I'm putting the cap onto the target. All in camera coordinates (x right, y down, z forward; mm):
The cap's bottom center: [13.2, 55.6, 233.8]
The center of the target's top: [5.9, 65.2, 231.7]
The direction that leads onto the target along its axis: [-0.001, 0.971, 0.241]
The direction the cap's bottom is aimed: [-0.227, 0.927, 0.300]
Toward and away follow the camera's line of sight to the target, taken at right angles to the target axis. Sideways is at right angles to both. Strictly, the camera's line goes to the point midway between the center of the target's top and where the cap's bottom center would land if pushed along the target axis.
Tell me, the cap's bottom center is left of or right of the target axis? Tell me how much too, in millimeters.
7 mm right
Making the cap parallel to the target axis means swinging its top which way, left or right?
Left
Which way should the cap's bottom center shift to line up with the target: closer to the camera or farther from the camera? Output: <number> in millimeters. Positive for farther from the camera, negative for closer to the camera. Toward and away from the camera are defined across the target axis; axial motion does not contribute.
-5
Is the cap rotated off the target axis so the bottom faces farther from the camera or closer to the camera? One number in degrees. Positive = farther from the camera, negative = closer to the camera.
3.4
